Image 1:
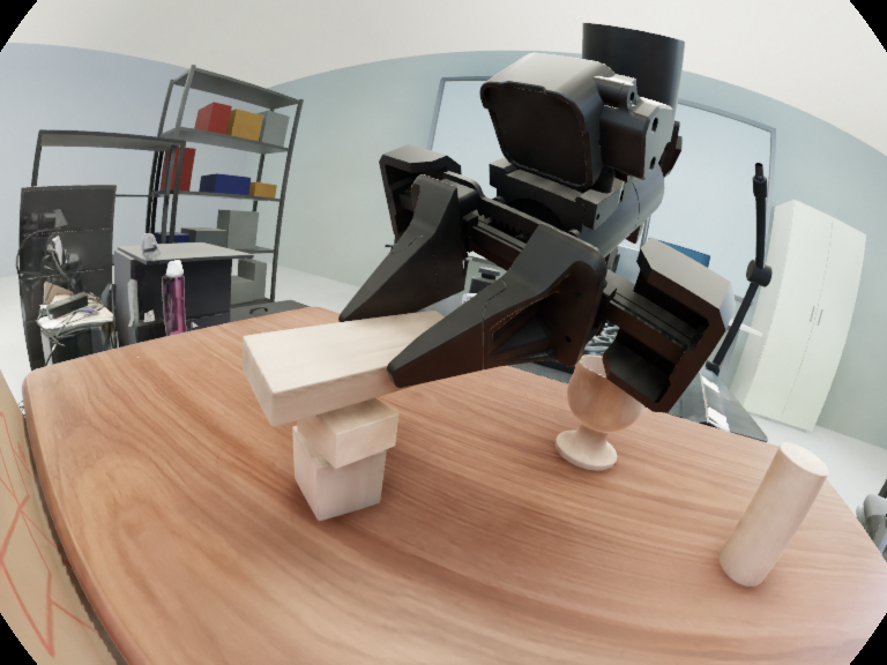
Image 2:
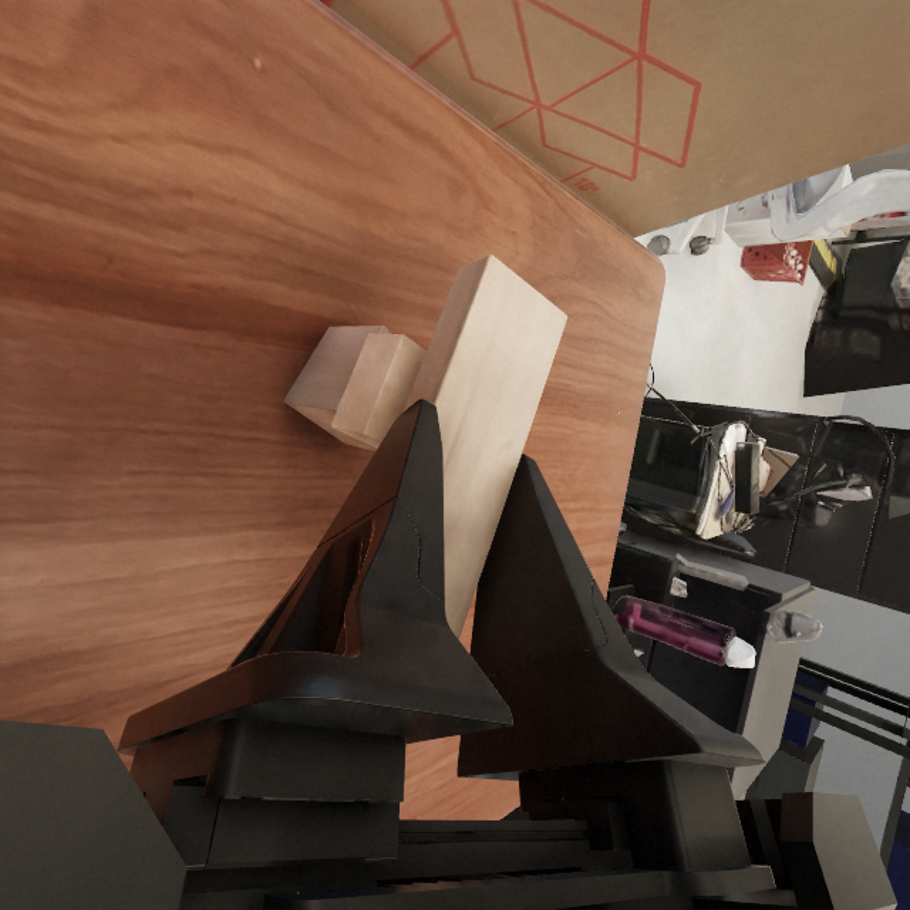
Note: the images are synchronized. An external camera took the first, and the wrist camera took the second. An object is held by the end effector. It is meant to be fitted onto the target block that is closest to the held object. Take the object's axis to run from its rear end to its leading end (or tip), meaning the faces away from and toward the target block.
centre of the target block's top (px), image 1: (346, 404)
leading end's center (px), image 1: (366, 371)
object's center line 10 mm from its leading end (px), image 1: (371, 349)
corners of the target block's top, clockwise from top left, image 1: (294, 395), (355, 382), (401, 413), (335, 434)
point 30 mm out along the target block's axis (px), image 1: (353, 328)
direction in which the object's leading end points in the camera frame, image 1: [-0.31, 0.84, 0.45]
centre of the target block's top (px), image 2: (421, 405)
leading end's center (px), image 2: (442, 447)
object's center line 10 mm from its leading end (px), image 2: (464, 448)
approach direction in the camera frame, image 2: [-0.71, -0.18, 0.68]
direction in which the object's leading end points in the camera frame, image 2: [-0.57, -0.05, 0.82]
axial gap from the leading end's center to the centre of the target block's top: 0.0114 m
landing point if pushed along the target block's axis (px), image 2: (413, 440)
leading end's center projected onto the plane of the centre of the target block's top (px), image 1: (363, 397)
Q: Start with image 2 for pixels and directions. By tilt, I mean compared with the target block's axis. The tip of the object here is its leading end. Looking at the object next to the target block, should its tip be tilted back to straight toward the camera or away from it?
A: Its tip should be tilted back toward the camera.
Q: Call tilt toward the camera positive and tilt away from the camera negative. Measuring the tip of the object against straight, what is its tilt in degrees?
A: -12.6°
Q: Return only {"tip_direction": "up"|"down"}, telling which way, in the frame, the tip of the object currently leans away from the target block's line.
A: {"tip_direction": "down"}
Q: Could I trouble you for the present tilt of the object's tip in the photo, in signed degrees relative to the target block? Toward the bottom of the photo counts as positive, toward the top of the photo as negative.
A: +6.0°
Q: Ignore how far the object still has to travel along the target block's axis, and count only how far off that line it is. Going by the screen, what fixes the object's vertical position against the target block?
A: Bring it higher
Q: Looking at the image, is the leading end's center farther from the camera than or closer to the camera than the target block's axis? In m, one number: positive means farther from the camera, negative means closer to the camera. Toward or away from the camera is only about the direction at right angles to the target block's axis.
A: -0.0003
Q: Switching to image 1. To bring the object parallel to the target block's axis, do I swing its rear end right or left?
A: left
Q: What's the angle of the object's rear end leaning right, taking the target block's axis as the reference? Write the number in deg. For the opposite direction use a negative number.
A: 5.9
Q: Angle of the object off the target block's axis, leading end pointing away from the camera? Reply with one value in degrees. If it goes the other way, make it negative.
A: 12.6
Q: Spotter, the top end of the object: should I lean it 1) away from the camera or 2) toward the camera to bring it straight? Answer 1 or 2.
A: 1
